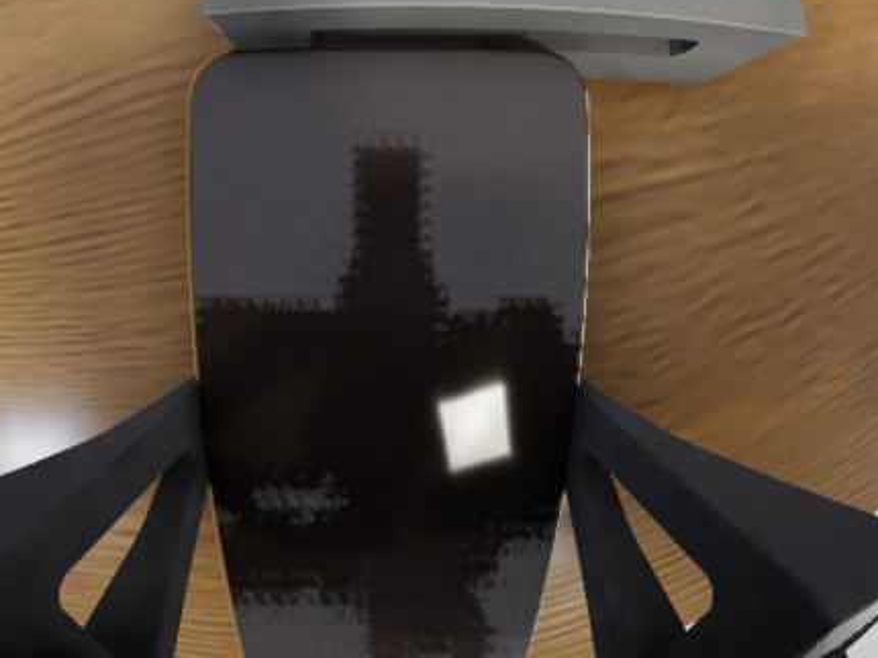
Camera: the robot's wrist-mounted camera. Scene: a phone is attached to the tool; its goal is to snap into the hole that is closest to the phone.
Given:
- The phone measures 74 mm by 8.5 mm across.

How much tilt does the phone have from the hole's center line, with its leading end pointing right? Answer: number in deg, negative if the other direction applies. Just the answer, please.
1
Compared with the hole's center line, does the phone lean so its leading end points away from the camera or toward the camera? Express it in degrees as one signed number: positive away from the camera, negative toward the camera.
-4
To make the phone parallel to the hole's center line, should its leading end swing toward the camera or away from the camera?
Away
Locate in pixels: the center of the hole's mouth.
[515, 39]
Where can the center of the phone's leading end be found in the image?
[388, 48]
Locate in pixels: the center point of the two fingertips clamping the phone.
[387, 407]
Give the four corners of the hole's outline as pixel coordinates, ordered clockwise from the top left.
[304, 30], [703, 41], [676, 57], [313, 50]
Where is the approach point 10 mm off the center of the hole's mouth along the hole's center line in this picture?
[518, 91]
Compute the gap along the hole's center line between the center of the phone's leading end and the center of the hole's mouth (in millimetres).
1.9 mm
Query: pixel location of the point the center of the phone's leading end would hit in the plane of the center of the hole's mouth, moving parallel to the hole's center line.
[388, 39]
